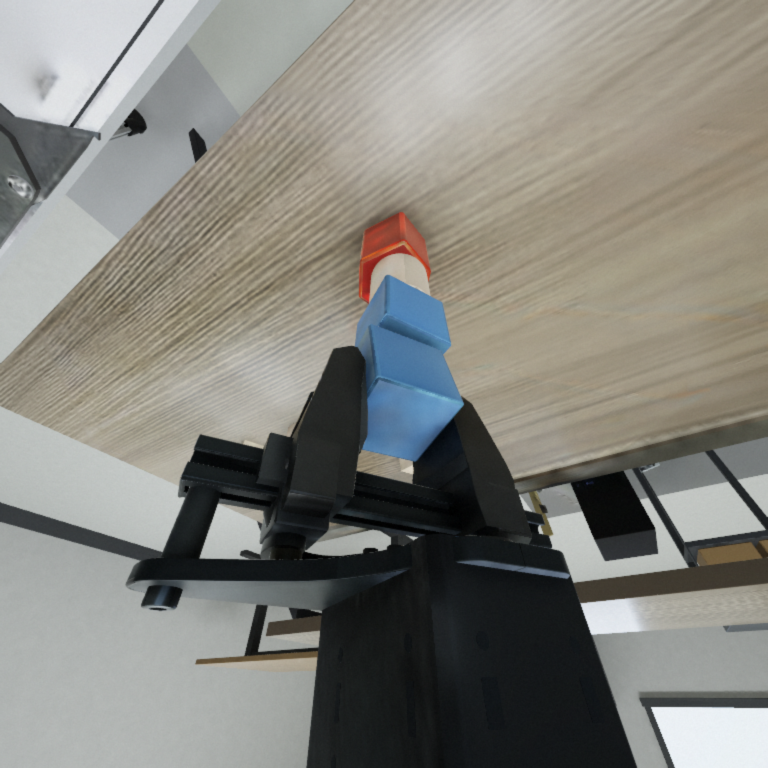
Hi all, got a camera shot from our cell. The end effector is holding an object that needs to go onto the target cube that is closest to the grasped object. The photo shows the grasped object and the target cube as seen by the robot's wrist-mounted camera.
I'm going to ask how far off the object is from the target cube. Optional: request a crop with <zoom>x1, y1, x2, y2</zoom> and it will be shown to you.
<zoom>300, 260, 520, 480</zoom>
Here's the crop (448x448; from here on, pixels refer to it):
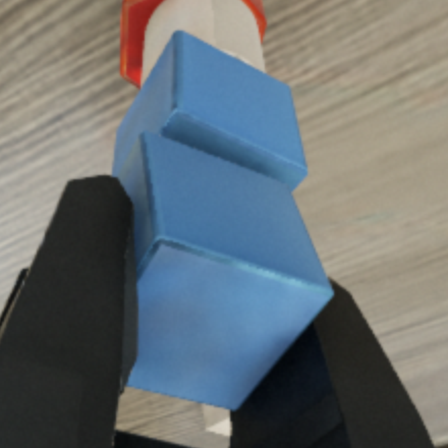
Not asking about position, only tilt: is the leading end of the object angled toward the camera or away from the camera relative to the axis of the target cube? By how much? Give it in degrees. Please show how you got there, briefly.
If it were straight, the object would be seen about 43° from end-on
It's seen about 38° from end-on
Its back end leans 43 - 38 = 5° toward the camera, so its leading end points away from the camera
Final answer: away, 5 degrees
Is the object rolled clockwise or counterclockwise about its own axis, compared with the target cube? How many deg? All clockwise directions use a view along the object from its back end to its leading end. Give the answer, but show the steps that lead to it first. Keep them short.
Across its leading end, its midline runs from [105, 195] to [249, 243]
Matched to the target cube, that would run from [106, 193] to [248, 245]
So it's rolled about 1° counterclockwise
Final answer: counterclockwise, 1 degree
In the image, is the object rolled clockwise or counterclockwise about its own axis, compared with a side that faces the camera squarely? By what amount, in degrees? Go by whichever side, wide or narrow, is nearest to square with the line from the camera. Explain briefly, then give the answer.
Across its leading end, its midline runs from [105, 195] to [249, 243]
Square to the camera, that would run from [101, 236] to [260, 205]
So it's rolled about 36° clockwise
Final answer: clockwise, 36 degrees
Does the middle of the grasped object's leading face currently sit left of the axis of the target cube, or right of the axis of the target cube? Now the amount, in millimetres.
left, 4.5 mm
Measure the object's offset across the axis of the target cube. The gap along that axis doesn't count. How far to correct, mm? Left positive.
-4.5 mm
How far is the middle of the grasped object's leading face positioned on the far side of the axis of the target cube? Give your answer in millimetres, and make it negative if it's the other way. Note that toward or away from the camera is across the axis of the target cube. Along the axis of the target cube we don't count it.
0.4
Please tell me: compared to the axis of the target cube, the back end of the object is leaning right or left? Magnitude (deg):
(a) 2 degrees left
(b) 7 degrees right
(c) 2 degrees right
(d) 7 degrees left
b
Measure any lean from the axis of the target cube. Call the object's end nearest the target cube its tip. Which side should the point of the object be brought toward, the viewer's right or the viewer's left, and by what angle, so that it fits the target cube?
The viewer's right, 7°
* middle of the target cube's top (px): [204, 197]
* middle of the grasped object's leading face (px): [180, 220]
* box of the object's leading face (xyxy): [73, 125, 291, 296]
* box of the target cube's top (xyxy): [103, 108, 313, 269]
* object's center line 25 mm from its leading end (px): [199, 318]
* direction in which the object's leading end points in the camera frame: [-0.11, -0.64, 0.76]
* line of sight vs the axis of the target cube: 41 degrees
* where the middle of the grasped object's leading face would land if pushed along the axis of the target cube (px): [180, 199]
